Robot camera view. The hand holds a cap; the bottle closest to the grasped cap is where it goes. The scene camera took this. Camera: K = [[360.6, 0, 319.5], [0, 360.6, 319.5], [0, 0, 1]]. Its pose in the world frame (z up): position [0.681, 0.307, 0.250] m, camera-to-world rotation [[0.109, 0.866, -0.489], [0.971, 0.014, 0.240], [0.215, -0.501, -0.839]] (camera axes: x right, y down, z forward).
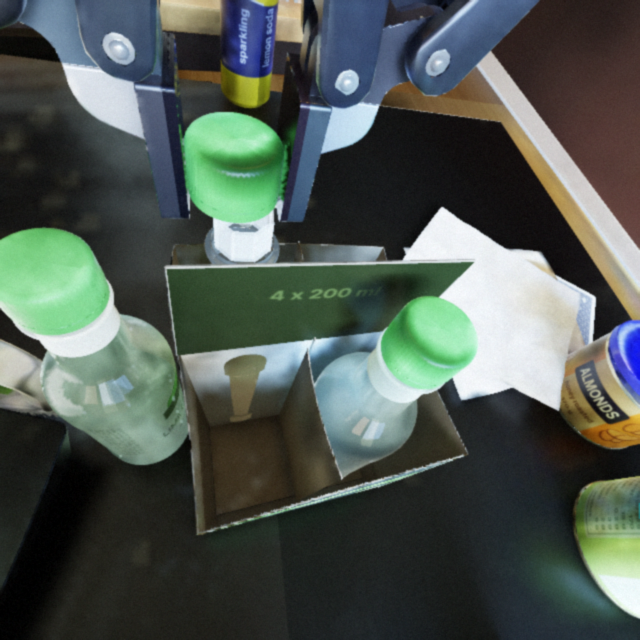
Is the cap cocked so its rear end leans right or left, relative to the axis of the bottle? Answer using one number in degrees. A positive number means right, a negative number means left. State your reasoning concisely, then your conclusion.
Bottom at (234, 191)
10 mm back along its center line: (235, 162)
If it were straight, that would be at (235, 162)
The difference has a component of 0.3 px right
At about 3.8 px/mm, that's 0.3 / 3.8 = 0.1 mm
Its rear end leans asin(0.1 / 10) = 1° that way, so its bottom points left
Answer: 1
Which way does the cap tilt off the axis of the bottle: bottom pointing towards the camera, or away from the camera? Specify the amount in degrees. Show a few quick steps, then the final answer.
Bottom at (234, 191)
10 mm back along its center line: (235, 162)
If it were straight, that would be at (235, 162)
The difference has a component of 0.3 px towards the camera
At about 2.38 px/mm, that's 0.3 / 2.38 = 0.1 mm
Its rear end leans asin(0.1 / 10) = 1° that way, so its bottom points away from the camera
Answer: 1 deg away
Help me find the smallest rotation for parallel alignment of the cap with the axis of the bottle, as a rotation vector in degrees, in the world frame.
[0, -1, 0]
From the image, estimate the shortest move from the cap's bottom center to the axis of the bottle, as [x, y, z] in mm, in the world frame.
[-2.5, 3.3, 0.0]
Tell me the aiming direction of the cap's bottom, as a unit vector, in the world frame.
[-0.01, -0.01, -1.00]
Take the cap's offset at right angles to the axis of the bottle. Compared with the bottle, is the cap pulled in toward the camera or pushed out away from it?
Pulled in
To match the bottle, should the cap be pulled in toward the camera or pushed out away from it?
Pushed out
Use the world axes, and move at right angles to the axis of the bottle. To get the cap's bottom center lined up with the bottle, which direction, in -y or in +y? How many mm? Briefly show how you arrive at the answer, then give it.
Move right ≈ 3.2 mm, along [0.02, 1.00, 0.00]
Move away from the camera ≈ 2.6 mm, along [-1.00, 0.02, 0.00]
y: 3.2 × 1.0 + 2.6 × 0.02 = 3.3 mm
Answer: 3.3 mm +y
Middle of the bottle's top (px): (244, 212)
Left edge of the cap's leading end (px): (188, 185)
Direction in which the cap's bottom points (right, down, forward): [-0.22, 0.49, 0.84]
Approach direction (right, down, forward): [-0.21, 0.50, 0.84]
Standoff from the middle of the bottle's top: 10.6 mm
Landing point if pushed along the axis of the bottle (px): (233, 217)
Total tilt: 1 deg
